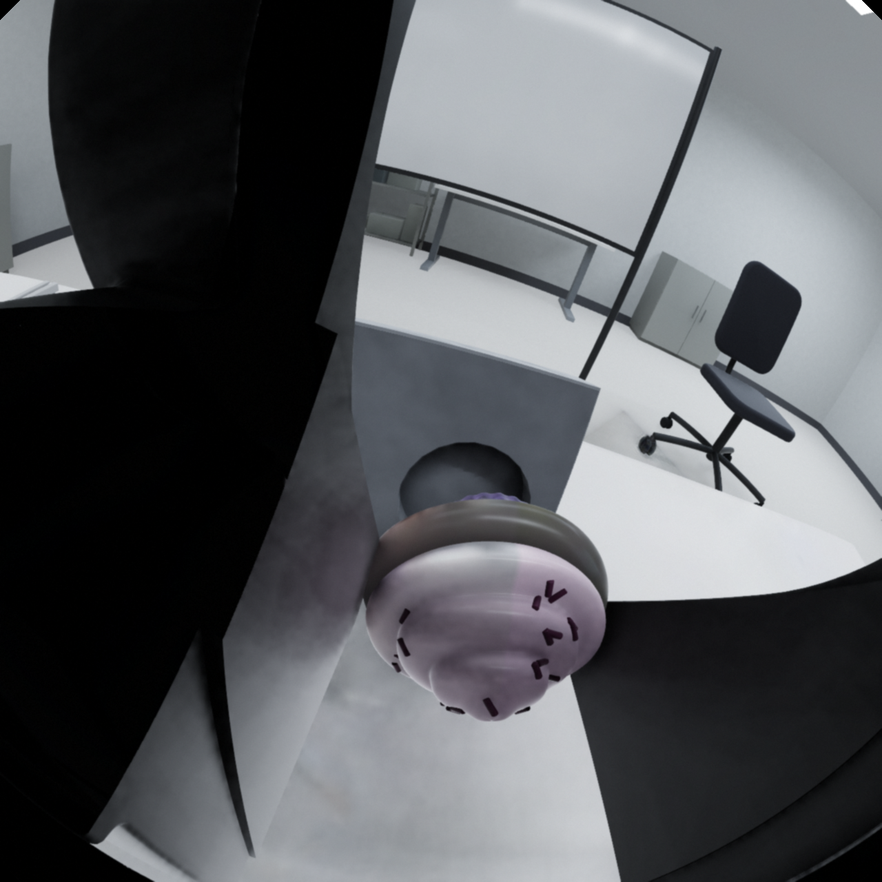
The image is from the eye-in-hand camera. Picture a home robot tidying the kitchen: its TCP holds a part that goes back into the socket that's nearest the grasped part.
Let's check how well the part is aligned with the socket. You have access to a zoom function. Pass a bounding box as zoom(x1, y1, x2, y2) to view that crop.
zoom(350, 430, 790, 870)
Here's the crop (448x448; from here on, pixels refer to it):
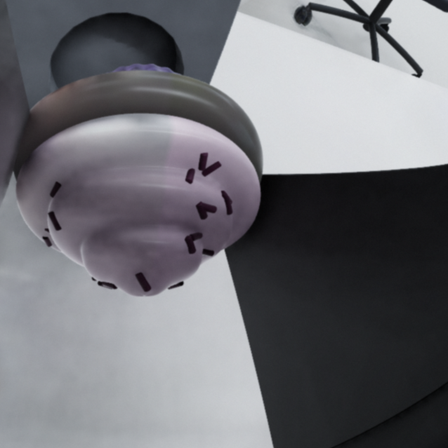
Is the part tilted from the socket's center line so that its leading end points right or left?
Right
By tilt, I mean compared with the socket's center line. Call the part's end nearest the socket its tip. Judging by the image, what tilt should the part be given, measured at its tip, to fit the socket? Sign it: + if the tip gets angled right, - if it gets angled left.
-7°
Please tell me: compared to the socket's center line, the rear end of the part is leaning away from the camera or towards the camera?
Away
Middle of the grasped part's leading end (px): [140, 108]
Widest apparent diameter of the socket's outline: 137 px
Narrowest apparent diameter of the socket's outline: 121 px
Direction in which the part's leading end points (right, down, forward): [0.07, -0.43, 0.90]
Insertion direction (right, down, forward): [-0.03, -0.30, 0.95]
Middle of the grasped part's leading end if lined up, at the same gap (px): [122, 111]
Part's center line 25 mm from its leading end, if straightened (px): [155, 168]
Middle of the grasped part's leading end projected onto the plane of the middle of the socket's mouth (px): [132, 75]
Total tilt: 10°
